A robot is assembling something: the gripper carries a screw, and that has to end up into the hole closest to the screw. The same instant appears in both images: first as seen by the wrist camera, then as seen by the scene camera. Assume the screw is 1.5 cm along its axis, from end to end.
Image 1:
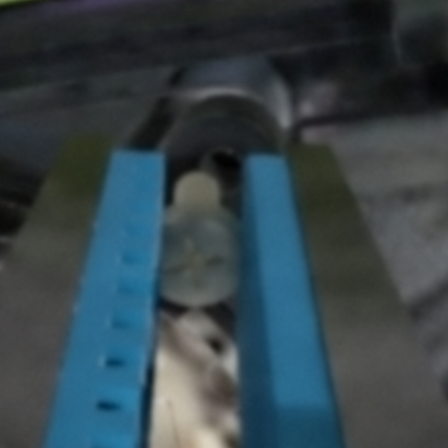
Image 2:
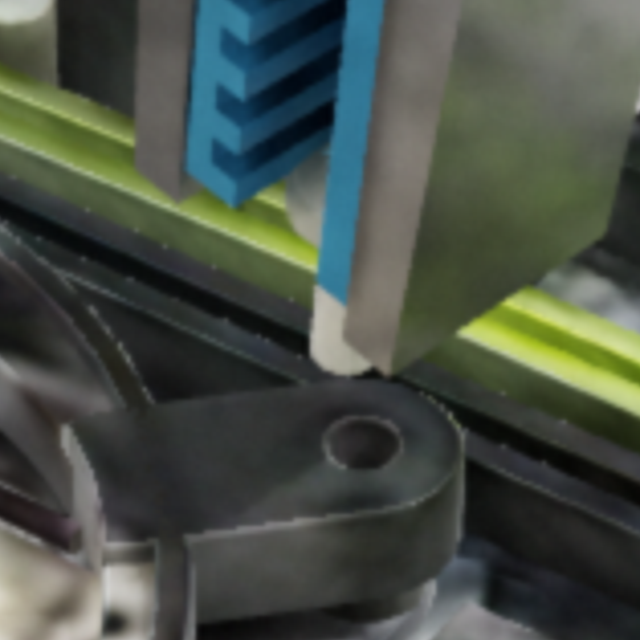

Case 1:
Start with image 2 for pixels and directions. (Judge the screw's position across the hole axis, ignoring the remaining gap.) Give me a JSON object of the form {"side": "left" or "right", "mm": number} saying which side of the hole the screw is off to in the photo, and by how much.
{"side": "left", "mm": 1}
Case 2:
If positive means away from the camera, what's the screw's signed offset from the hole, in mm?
+1 mm
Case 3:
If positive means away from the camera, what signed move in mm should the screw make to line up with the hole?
-1 mm
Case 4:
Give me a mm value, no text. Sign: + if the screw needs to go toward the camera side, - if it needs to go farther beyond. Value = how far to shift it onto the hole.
1
